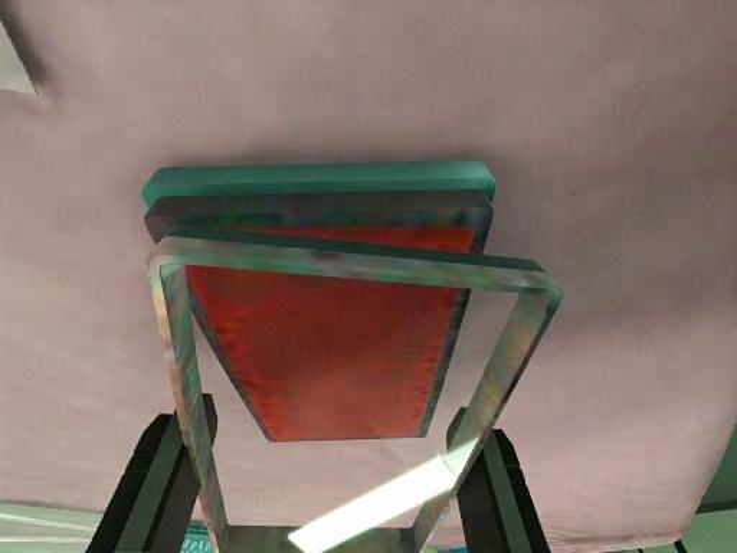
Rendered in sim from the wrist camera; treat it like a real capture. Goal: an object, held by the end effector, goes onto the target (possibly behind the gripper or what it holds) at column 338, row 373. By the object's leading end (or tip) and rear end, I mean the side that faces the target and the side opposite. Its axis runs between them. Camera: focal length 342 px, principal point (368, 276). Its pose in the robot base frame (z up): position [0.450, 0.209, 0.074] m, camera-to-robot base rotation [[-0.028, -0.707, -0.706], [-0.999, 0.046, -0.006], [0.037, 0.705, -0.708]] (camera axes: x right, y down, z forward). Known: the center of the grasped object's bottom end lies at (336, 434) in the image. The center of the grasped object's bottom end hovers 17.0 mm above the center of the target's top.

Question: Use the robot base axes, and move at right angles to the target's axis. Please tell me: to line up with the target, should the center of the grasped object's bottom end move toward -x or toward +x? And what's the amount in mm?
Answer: 6 mm +x
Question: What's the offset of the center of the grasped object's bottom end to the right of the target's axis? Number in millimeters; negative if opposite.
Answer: 0
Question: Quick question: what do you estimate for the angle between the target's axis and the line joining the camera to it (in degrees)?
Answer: 61
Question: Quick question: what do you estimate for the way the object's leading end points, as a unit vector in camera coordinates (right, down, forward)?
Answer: [-0.06, -0.54, 0.84]
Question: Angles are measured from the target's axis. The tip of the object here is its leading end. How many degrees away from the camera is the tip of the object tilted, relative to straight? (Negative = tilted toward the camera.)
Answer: 12°
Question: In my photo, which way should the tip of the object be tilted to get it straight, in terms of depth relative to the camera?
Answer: Toward the camera
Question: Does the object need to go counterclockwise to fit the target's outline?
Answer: Yes
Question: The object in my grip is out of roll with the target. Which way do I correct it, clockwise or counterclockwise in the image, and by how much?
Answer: Counterclockwise, by 8°.
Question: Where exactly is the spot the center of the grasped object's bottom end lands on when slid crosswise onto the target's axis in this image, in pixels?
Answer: (337, 426)
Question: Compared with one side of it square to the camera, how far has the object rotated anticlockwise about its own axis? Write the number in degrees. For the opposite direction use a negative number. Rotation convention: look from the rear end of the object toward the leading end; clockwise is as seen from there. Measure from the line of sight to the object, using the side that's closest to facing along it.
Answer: -4
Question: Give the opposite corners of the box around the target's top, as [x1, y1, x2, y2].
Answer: [134, 210, 505, 445]
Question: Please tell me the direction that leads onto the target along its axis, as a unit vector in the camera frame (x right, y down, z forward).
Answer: [-0.04, -0.71, 0.71]
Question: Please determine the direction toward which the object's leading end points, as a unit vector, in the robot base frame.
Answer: [-0.21, 0.03, -0.98]
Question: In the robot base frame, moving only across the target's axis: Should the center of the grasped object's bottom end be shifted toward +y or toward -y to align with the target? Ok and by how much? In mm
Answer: 1 mm -y
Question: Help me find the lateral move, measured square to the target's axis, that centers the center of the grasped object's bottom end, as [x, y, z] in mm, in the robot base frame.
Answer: [5.9, -0.9, 0.0]
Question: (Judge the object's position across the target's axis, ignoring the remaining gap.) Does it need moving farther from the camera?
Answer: No.
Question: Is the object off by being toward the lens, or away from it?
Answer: Away from the lens, 6 mm.
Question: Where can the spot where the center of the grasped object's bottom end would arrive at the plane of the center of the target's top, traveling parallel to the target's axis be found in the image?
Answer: (337, 382)
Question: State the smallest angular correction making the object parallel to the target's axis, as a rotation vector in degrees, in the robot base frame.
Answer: [-1, -12, 0]
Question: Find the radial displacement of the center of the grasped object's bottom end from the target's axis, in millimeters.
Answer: 6
